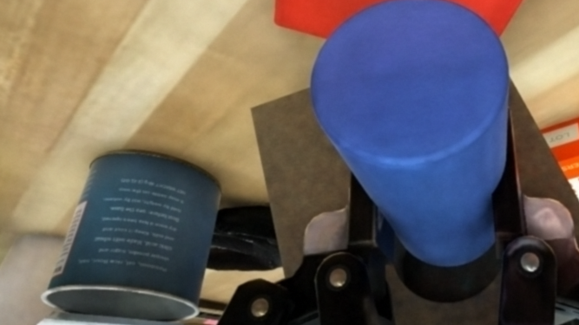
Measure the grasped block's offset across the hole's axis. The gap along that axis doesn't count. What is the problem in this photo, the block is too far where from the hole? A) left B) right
B
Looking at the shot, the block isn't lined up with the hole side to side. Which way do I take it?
Left
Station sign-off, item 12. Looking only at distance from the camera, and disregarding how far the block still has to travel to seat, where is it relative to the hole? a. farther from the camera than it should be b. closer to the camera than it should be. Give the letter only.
a
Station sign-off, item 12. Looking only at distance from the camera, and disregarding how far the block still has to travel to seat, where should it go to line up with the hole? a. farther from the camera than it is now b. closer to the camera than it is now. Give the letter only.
b
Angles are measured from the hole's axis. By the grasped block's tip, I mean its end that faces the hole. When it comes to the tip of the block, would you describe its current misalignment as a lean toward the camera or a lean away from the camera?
Away
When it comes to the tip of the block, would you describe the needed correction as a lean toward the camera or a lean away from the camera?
Toward
